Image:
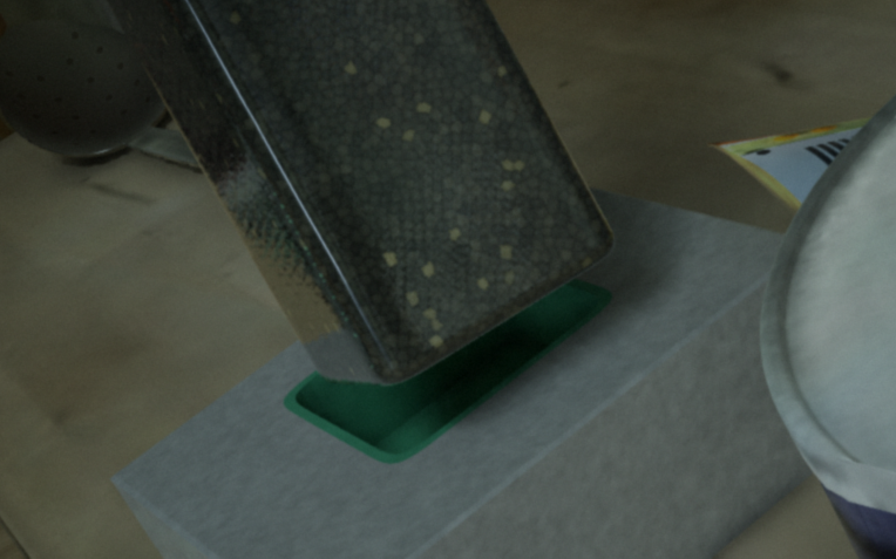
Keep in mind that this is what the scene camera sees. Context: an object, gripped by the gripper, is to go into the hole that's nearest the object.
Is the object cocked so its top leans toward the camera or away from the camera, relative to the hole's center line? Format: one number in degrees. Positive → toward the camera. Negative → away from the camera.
-16

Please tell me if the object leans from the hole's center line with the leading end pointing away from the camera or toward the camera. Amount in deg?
Toward, 16 degrees

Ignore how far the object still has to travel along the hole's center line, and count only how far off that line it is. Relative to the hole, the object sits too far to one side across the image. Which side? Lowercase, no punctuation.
right

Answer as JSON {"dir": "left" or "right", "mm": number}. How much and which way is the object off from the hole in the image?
{"dir": "right", "mm": 7.4}

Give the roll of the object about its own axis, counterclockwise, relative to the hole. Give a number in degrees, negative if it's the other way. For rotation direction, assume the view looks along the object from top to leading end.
-2

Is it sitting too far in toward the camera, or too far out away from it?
Too far in toward the camera

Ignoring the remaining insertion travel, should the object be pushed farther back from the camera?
Yes.

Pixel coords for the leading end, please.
(468, 321)

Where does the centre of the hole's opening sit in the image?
(441, 350)

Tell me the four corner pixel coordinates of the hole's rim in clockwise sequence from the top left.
(286, 398), (477, 255), (609, 298), (399, 460)

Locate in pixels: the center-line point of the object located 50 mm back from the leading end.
(337, 87)

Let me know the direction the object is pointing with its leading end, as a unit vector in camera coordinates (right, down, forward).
[0.48, 0.87, 0.11]

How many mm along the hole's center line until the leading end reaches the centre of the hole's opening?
12.8 mm

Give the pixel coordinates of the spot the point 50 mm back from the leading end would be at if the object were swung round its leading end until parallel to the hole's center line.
(343, 98)
